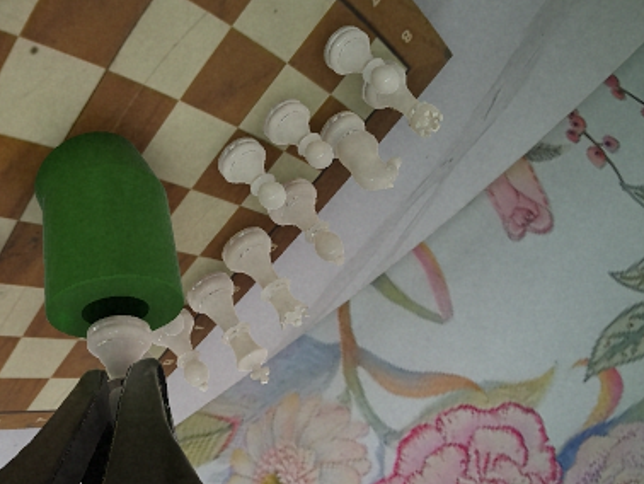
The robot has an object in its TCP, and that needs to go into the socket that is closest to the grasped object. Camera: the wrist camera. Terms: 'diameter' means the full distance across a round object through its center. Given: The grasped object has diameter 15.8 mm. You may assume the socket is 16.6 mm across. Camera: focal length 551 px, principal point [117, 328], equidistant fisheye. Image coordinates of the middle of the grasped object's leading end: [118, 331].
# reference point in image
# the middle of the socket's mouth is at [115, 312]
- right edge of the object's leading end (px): [150, 328]
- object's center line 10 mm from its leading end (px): [121, 367]
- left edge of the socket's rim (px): [81, 315]
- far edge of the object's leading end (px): [120, 346]
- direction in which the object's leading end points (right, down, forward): [-0.07, -0.86, 0.50]
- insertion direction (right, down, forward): [-0.09, -0.91, 0.41]
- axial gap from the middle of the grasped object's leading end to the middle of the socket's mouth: 3.3 mm
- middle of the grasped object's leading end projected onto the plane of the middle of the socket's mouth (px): [117, 319]
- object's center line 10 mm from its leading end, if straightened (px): [122, 369]
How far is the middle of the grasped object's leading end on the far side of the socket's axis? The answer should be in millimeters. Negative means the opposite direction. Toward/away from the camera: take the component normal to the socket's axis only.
+4.2
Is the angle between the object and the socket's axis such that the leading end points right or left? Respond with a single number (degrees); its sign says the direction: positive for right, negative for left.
+1
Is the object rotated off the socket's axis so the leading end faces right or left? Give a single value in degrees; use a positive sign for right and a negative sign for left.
+1
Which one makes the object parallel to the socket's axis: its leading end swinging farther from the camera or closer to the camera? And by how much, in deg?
closer, 6 degrees
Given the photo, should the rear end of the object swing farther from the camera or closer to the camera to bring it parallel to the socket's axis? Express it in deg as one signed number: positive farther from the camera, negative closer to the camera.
+6
